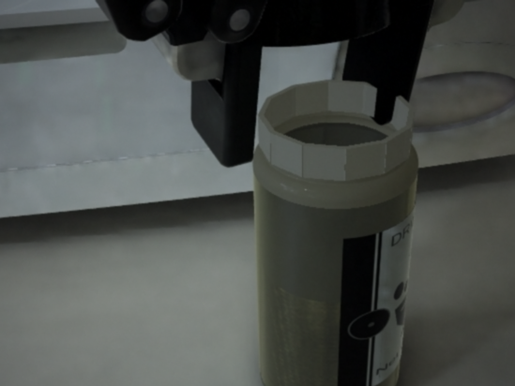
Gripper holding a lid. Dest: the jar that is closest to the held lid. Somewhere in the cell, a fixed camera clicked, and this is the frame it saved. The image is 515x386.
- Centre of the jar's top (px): [336, 111]
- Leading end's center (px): [302, 21]
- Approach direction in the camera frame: [0.04, 0.83, 0.56]

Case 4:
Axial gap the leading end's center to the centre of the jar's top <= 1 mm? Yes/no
No
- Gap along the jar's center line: 20.6 mm
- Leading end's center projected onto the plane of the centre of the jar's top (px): [301, 98]

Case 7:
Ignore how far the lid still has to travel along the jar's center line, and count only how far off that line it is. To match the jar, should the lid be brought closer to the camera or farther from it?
Closer

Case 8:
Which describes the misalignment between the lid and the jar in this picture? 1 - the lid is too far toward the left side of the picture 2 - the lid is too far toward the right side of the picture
1

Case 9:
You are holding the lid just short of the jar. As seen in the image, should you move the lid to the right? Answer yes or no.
Yes

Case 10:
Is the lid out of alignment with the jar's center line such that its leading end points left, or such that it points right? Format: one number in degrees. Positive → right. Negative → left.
+3

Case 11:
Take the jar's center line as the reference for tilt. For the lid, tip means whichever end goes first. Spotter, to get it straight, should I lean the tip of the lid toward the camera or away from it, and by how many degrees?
Away from the camera, 6°

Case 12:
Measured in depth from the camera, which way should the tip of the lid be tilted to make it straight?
Away from the camera
